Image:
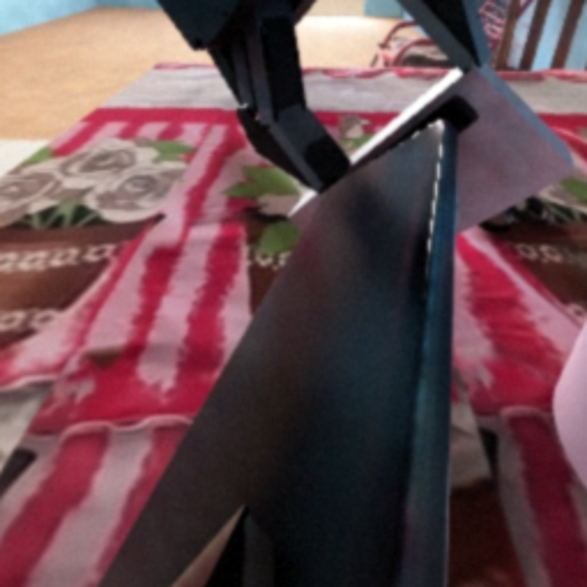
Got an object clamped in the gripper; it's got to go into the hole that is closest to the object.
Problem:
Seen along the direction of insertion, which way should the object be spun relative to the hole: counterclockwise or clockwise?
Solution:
It should be spun counterclockwise.
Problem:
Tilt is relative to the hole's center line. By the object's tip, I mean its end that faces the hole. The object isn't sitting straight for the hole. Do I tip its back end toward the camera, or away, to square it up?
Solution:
Away
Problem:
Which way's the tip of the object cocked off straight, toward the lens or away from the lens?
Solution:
Away
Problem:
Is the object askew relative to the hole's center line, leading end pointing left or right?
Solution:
left
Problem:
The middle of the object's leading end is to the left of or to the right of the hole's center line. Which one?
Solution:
left
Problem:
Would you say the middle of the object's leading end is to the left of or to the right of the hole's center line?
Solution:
left
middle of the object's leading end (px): (386, 160)
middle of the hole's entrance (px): (398, 159)
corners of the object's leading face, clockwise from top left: (332, 184), (440, 117), (451, 131), (342, 195)
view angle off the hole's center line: 34°
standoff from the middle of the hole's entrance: 5 mm
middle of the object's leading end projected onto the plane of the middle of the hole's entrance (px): (389, 155)
